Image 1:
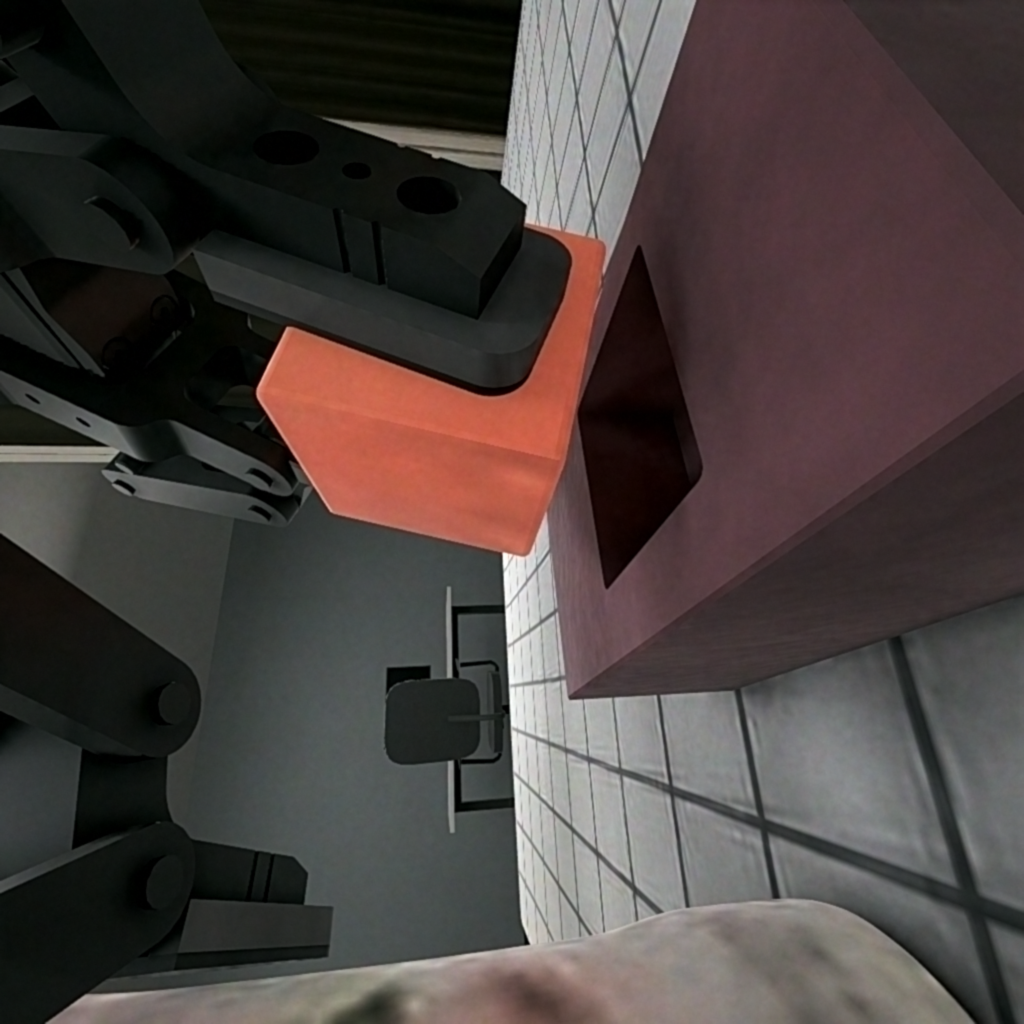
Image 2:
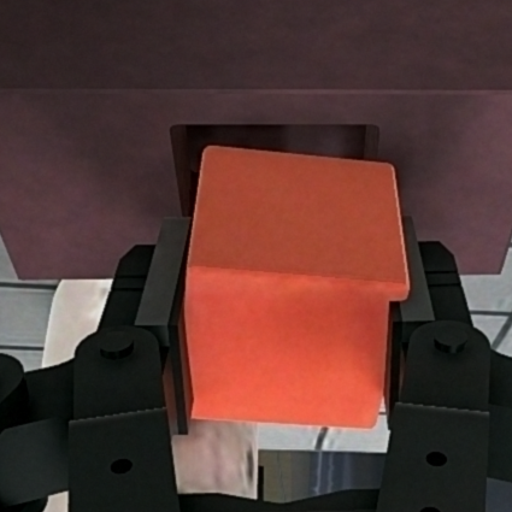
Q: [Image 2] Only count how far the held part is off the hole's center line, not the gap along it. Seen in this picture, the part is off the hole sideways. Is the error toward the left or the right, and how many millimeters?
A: Toward the right, 2.7 mm
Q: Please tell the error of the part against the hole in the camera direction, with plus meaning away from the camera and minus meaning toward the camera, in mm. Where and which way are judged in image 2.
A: -0.6 mm
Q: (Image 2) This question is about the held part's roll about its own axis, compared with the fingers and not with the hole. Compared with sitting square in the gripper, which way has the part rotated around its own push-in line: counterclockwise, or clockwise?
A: It has rotated clockwise, by 7 degrees.
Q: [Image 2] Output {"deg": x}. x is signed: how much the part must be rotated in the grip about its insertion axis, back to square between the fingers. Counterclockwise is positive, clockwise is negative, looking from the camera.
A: {"deg": 7}
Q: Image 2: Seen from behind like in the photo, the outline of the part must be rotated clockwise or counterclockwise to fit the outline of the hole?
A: counterclockwise
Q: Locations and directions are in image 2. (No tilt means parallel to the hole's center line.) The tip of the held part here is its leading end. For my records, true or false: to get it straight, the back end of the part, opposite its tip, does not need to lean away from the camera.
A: False
